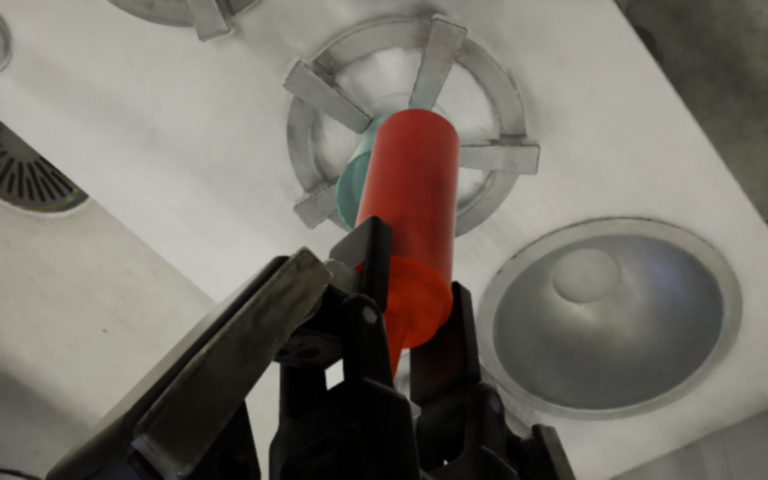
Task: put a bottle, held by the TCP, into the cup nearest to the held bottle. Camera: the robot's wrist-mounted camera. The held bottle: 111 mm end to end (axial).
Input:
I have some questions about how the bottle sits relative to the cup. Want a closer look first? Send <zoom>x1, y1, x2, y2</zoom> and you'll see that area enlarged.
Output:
<zoom>220, 0, 680, 460</zoom>
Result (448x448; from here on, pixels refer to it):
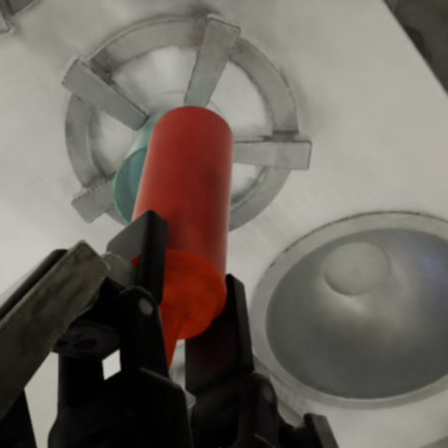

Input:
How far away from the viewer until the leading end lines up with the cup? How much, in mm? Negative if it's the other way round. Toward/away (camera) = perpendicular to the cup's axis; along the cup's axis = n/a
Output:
31.4

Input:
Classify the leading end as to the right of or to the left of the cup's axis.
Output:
Right

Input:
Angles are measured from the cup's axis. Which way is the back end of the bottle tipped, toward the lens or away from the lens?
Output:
Away from the lens

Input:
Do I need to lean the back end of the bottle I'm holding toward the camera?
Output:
Yes.
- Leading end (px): x=192, y=141
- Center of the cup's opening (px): x=165, y=194
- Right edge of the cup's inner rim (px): x=215, y=202
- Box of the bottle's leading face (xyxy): [151, 104, 234, 174]
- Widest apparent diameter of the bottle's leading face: 84 px
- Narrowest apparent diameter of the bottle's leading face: 69 px
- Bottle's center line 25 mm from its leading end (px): x=186, y=177
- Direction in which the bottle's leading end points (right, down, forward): [0.12, -0.68, 0.72]
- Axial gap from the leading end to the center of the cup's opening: 9.5 mm
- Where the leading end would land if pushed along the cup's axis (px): x=193, y=133
